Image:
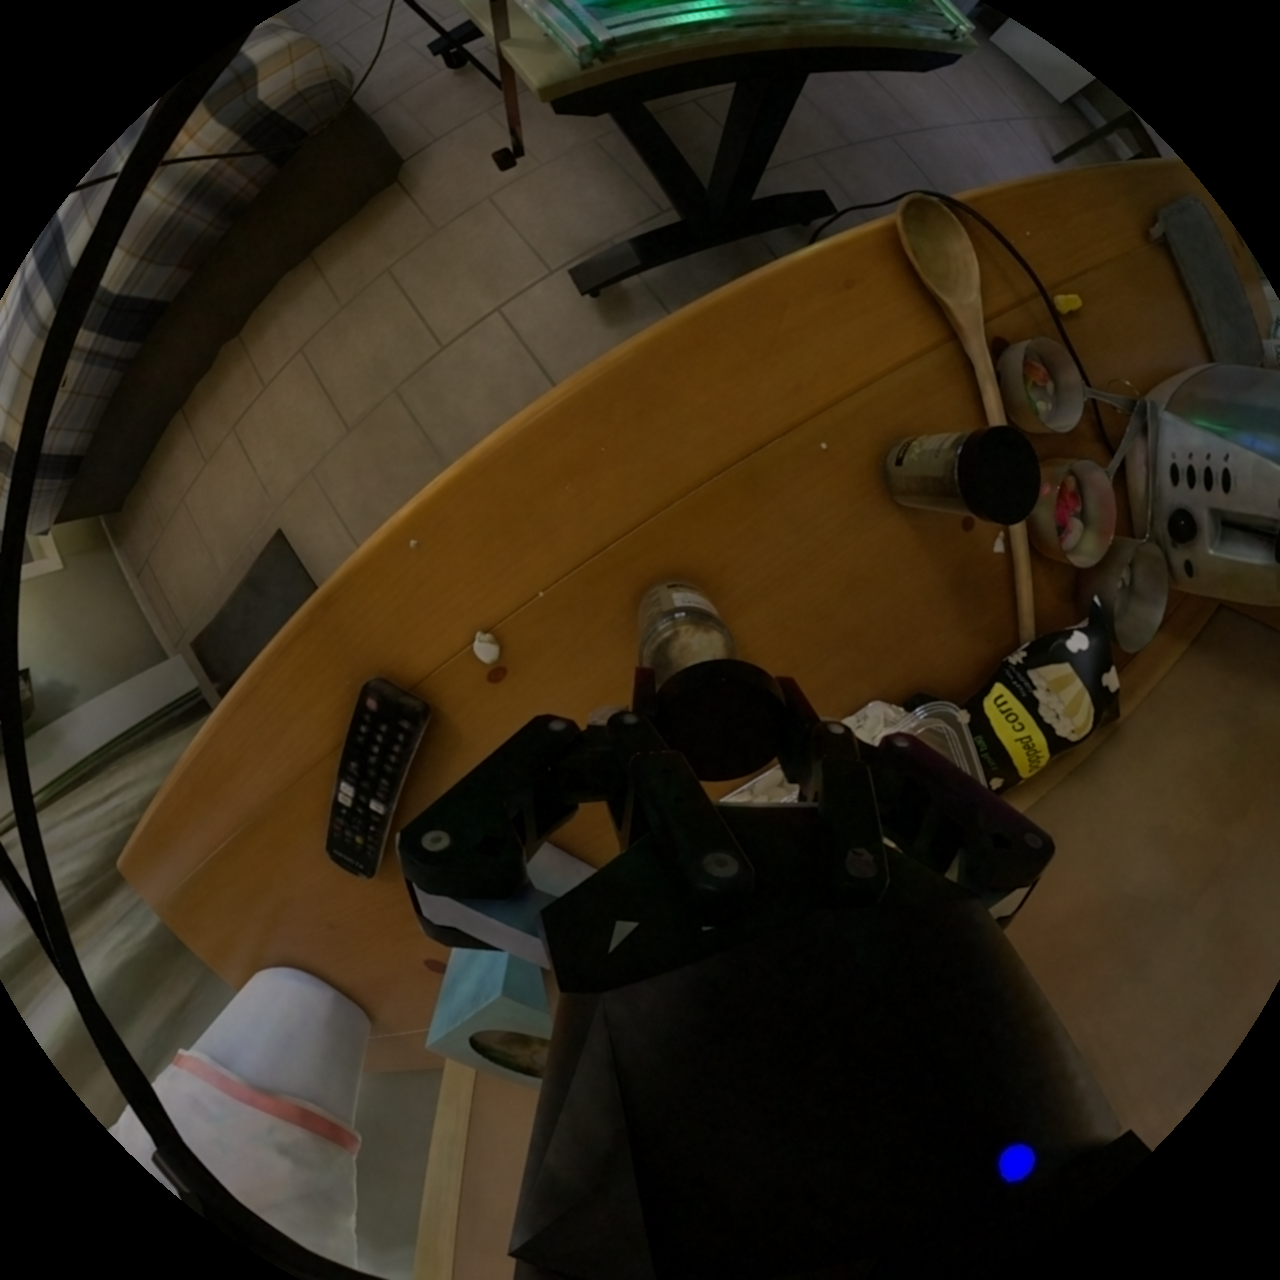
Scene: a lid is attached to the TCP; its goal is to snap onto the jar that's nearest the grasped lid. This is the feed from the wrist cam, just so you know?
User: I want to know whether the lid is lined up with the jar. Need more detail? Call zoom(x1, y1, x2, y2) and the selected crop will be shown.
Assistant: zoom(590, 550, 870, 830)
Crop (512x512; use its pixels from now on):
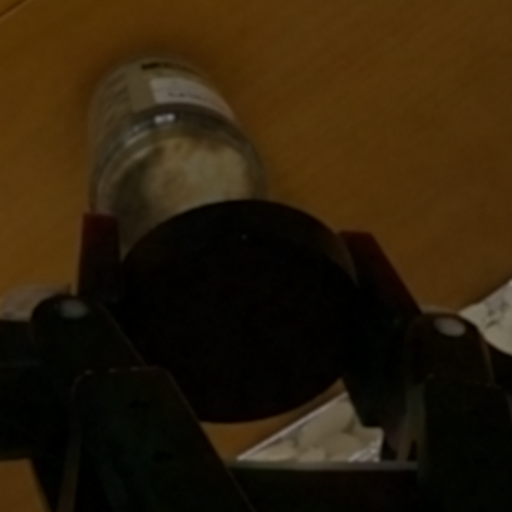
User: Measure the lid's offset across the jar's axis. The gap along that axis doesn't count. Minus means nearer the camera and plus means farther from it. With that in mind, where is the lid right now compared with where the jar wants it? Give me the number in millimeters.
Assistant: +4.4 mm
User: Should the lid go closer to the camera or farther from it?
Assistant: Closer
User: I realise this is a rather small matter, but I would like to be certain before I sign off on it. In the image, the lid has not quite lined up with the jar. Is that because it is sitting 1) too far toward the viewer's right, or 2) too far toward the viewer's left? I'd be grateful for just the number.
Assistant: 1
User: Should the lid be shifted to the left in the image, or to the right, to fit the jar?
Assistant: It should be shifted to the left.
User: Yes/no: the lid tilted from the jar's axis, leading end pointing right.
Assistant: yes
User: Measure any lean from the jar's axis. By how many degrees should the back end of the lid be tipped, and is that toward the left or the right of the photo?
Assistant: 7°, toward the right.
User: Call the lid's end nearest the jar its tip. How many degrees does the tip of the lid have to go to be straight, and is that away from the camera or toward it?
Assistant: 13°, away from the camera
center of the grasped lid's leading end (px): (234, 299)
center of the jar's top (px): (185, 221)
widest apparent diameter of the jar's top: 174 px
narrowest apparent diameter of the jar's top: 160 px
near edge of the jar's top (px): (158, 141)
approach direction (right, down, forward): [-0.01, -0.30, 0.95]
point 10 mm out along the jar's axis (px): (190, 240)
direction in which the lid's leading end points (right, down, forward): [0.03, -0.54, 0.84]
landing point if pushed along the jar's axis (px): (210, 233)
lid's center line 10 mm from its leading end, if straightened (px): (243, 325)
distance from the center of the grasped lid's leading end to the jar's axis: 6.1 mm
